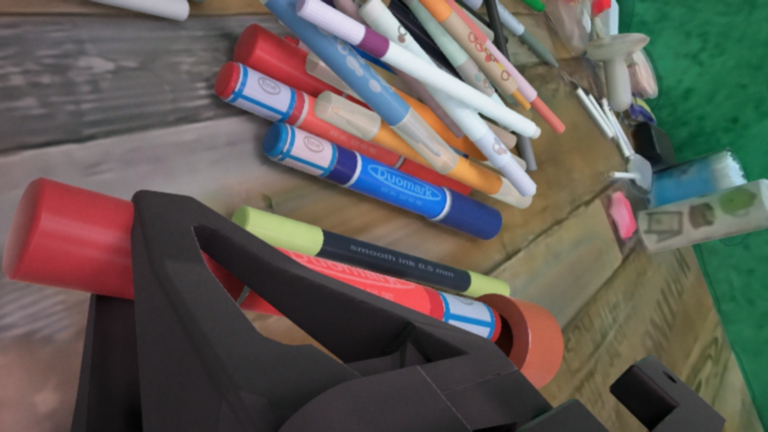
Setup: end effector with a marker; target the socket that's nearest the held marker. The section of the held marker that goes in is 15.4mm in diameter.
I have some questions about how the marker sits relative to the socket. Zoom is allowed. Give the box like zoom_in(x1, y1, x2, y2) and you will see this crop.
zoom_in(400, 240, 560, 400)
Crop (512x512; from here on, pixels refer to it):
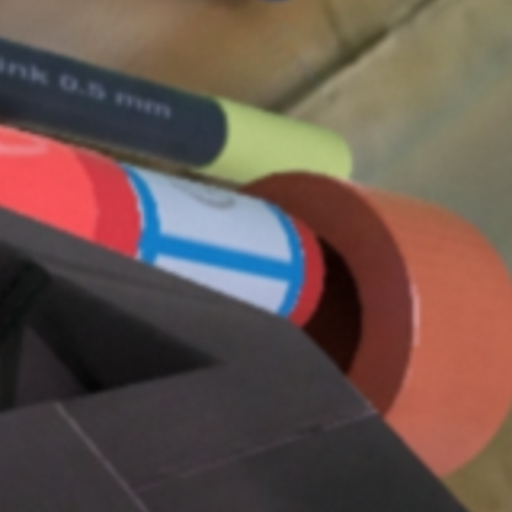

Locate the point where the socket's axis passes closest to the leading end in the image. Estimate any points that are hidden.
(269, 316)

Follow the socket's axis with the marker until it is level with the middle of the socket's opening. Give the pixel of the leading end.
(291, 279)

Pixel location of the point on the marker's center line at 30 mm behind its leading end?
(97, 238)

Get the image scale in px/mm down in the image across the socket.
9.1

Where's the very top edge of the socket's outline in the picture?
(297, 228)

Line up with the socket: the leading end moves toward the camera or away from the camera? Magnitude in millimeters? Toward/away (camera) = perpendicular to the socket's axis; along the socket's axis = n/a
0 mm

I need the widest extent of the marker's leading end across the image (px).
127 px

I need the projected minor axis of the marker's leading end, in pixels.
103 px

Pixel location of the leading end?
(276, 276)

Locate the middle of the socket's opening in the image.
(284, 319)

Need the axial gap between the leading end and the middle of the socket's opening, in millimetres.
3 mm

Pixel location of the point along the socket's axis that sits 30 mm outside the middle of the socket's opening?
(108, 289)

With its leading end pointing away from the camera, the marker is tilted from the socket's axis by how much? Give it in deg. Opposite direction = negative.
0

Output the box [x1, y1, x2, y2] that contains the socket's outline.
[212, 228, 362, 412]
